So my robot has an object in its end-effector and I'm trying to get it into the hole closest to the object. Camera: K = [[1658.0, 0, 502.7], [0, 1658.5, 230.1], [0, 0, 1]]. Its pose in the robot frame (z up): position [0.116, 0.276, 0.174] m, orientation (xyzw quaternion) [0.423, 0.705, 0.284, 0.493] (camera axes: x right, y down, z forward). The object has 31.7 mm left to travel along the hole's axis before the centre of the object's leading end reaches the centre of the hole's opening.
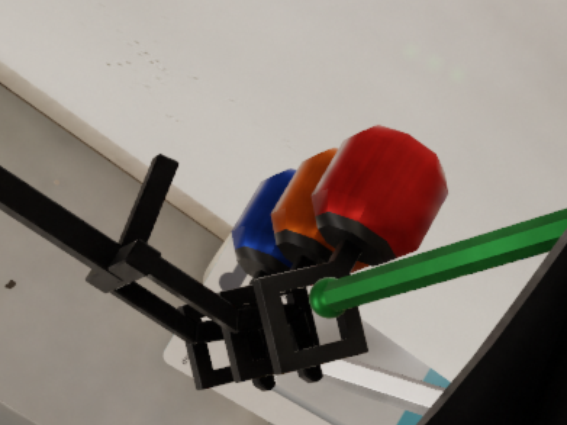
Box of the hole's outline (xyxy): [239, 293, 304, 360]
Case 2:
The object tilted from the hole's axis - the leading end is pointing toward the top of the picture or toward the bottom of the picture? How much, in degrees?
0 deg
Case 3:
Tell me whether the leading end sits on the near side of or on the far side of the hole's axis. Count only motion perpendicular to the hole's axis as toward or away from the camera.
Near side
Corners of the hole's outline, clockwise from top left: [239, 304], [292, 293], [304, 348], [252, 360]
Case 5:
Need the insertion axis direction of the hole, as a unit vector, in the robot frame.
[0.94, -0.35, 0.02]
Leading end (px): [318, 301]
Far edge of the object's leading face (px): [332, 297]
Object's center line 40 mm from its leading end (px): [517, 242]
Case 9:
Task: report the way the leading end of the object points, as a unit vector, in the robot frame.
[0.85, -0.48, 0.20]
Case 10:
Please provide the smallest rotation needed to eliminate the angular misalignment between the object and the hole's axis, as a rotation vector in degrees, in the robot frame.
[3, 10, 9]
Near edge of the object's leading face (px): [303, 305]
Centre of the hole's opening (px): [272, 326]
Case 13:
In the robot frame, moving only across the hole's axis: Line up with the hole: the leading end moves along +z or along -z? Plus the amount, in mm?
-z, 2.5 mm
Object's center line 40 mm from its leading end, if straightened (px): [451, 262]
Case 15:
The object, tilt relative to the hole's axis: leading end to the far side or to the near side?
Near side
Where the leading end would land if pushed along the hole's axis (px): [238, 324]
